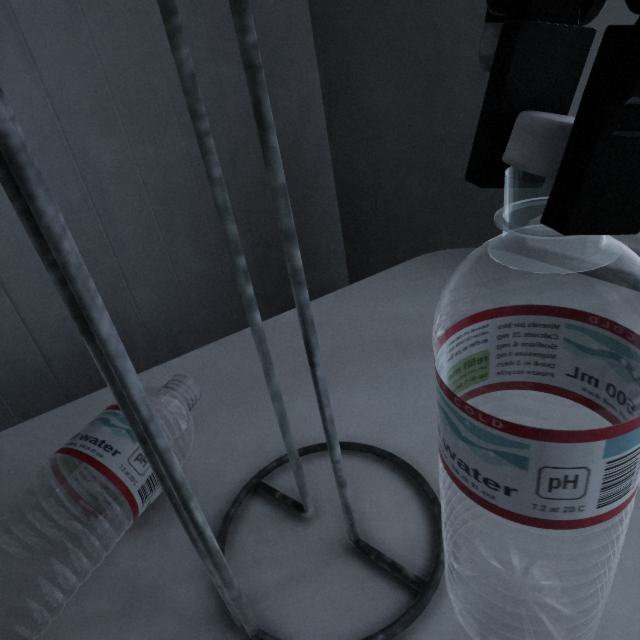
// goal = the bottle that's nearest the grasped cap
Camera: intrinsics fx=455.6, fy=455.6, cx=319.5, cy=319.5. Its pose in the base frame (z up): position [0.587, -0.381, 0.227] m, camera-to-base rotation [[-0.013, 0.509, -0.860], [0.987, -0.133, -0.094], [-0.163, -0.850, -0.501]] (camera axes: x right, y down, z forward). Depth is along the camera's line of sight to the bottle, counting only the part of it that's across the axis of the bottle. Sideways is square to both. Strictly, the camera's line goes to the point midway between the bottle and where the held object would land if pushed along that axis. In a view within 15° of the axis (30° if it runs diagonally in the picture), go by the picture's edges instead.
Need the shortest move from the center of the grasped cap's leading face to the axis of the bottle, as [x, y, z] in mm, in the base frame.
[-0.2, -0.4, 0.0]
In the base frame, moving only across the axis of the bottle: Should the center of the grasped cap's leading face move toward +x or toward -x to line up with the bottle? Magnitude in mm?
0 mm
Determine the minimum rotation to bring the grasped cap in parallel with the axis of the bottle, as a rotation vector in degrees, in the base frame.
[17, -1, 0]
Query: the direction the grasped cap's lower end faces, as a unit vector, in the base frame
[-0.01, -0.30, -0.95]
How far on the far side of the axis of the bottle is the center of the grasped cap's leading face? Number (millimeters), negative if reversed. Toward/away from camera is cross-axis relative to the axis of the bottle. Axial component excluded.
0
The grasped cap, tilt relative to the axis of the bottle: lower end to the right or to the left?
left
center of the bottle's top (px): (553, 213)
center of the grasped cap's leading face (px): (560, 171)
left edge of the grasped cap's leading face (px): (502, 158)
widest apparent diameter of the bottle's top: 124 px
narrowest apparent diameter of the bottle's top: 38 px
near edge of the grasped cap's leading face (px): (561, 181)
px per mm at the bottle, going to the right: 4.4
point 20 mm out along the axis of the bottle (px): (562, 129)
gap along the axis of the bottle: 10 mm
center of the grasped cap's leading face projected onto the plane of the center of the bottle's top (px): (555, 213)
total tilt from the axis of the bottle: 18°
